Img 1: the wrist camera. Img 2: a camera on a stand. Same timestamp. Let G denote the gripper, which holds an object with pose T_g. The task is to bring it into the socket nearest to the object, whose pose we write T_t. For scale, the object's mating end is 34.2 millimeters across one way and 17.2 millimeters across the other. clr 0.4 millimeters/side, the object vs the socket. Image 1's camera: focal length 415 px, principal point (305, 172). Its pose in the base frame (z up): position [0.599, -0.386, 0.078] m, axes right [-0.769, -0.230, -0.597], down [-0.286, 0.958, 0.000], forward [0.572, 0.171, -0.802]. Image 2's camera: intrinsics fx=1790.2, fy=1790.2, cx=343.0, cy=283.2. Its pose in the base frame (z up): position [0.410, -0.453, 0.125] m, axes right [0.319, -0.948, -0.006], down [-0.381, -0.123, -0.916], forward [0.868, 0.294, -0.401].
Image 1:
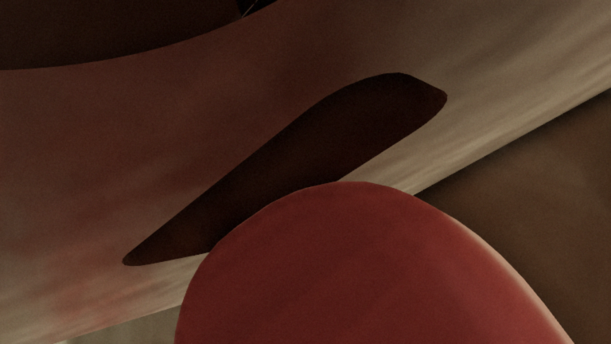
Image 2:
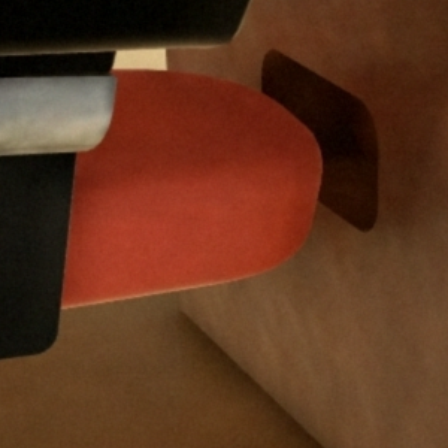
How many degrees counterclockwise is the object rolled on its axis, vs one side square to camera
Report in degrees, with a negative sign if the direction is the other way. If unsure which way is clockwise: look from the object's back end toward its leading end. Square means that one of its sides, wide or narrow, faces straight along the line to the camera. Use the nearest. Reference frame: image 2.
-29.5
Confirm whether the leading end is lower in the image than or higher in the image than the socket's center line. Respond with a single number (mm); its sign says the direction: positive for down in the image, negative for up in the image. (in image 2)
3
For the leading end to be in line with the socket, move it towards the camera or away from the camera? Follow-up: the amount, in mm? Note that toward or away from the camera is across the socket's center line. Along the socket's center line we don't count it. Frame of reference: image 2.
5 mm towards
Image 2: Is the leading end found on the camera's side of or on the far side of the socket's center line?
Far side
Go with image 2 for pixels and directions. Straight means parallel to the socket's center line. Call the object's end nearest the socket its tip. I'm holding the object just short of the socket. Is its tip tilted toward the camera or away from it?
Away from the camera.
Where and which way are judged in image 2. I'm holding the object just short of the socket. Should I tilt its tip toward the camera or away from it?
Toward the camera.
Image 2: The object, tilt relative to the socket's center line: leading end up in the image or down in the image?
Down
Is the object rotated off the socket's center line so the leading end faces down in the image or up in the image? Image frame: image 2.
Down
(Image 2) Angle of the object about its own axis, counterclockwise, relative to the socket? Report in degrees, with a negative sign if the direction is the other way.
-10.4
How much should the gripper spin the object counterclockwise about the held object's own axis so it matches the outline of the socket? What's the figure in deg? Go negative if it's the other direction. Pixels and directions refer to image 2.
10.4
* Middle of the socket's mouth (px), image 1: (274, 191)
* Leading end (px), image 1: (287, 222)
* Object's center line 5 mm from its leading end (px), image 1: (304, 263)
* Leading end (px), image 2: (291, 165)
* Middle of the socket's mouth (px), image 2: (316, 137)
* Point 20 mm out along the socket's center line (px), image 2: (177, 161)
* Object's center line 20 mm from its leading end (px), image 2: (160, 175)
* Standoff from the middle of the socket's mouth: 2 mm
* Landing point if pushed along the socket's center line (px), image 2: (304, 163)
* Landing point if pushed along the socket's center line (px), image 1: (280, 205)
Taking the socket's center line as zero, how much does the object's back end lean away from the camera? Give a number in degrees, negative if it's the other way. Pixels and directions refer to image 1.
-9.7
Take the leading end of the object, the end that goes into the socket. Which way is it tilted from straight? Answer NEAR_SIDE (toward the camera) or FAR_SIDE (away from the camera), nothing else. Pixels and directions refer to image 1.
FAR_SIDE
